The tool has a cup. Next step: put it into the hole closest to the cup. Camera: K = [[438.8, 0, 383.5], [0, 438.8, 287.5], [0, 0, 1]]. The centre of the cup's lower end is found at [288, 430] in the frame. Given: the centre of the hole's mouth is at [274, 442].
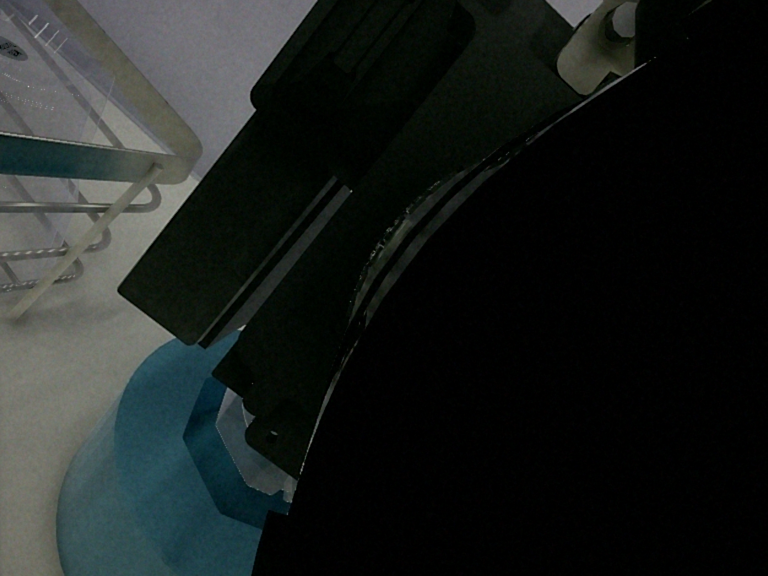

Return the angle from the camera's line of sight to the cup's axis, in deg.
46°
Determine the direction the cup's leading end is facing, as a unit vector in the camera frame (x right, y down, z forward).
[-0.64, 0.66, 0.39]
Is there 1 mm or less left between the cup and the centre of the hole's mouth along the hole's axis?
no
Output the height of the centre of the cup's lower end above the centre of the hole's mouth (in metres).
0.0061 m
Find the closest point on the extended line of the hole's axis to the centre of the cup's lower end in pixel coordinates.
[282, 434]
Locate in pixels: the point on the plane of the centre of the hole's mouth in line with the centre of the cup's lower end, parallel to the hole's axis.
[280, 437]
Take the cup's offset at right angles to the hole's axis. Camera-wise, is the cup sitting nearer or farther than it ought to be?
farther
